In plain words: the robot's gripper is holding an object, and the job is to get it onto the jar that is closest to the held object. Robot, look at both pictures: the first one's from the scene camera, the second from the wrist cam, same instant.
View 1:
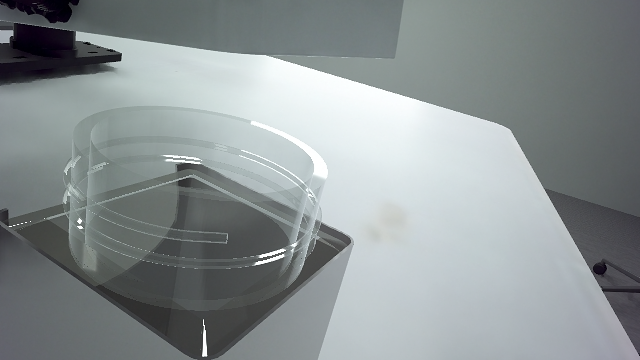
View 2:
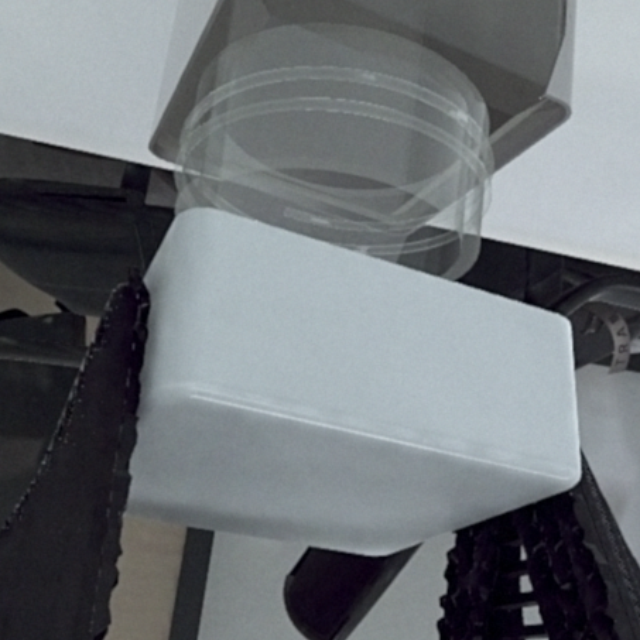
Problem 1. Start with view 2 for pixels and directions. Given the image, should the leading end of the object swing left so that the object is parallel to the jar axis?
no
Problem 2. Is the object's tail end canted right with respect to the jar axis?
yes
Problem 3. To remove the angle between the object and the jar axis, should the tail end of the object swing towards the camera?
no
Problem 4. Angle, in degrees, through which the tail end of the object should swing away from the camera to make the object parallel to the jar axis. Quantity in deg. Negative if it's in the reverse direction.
+8
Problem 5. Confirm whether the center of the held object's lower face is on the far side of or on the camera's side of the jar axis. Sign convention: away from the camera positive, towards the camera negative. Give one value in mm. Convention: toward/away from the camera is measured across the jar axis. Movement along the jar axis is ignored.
-3
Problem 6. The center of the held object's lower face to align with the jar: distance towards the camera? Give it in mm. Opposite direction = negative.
-3
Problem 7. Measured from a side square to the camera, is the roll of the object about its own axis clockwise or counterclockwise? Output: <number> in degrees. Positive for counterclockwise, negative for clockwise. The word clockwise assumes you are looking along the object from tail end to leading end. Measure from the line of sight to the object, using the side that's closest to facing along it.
-22
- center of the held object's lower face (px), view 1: (211, 40)
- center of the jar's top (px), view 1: (210, 144)
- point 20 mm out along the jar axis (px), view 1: (225, 51)
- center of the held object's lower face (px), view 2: (312, 351)
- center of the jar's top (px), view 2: (326, 239)
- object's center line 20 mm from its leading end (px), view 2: (304, 469)
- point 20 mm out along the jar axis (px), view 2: (311, 349)
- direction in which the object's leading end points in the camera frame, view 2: [0.05, -0.91, 0.41]
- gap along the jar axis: 21 mm
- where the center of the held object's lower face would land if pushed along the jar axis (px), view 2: (328, 231)
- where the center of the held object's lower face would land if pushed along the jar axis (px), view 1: (196, 140)
